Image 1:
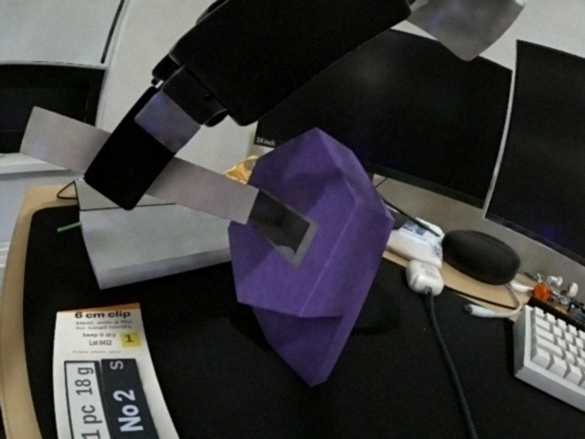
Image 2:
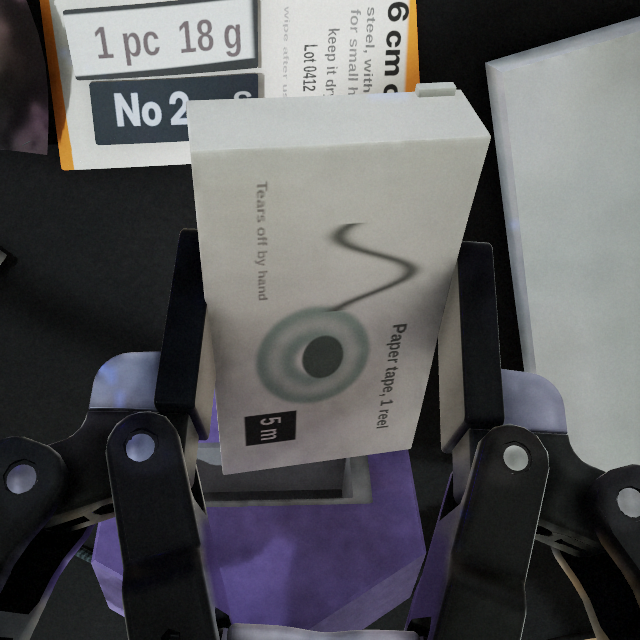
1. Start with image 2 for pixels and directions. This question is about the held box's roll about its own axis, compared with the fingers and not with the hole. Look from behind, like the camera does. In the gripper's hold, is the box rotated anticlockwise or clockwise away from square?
It's rotated anticlockwise by 13 degrees.
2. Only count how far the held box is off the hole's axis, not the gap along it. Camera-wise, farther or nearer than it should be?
Nearer
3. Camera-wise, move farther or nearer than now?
Farther
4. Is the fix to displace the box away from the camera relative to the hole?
Yes
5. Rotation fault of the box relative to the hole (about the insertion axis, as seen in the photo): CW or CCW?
CCW
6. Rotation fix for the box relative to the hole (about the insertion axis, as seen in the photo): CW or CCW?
CW
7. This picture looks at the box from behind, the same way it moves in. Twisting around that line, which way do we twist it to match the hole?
Clockwise.
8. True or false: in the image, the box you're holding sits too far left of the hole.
False
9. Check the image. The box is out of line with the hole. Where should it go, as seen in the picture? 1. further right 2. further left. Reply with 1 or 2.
2
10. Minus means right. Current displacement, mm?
-14 mm
